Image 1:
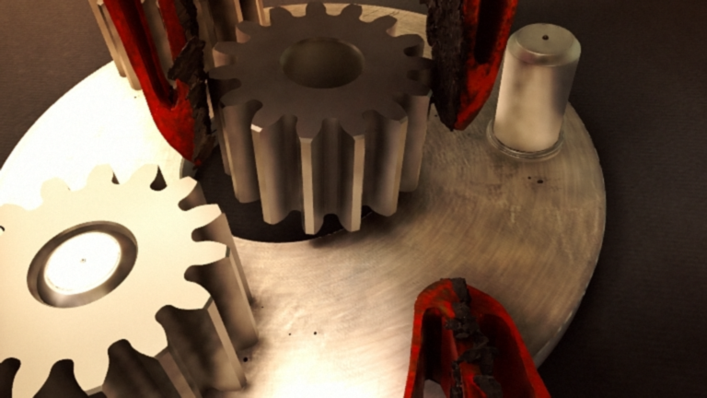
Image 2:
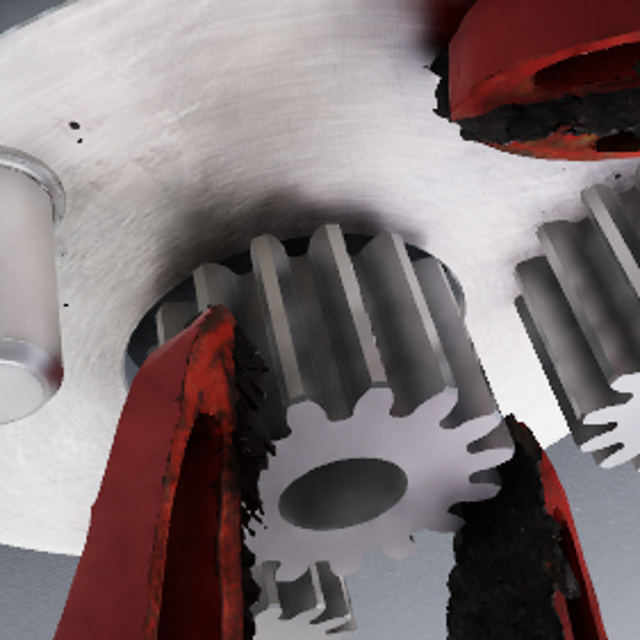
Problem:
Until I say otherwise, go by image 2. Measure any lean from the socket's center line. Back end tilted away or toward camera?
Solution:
toward

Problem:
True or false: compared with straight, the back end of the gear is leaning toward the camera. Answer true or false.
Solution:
true

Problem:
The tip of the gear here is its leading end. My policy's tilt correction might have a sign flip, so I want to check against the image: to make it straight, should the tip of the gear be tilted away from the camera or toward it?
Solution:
The tip should be tilted toward the camera.

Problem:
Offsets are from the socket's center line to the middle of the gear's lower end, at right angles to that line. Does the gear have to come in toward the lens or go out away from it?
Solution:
out

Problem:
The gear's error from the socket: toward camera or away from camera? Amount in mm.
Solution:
Toward camera, 10 mm.

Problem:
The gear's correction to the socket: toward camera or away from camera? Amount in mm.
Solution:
Away from camera, 10 mm.
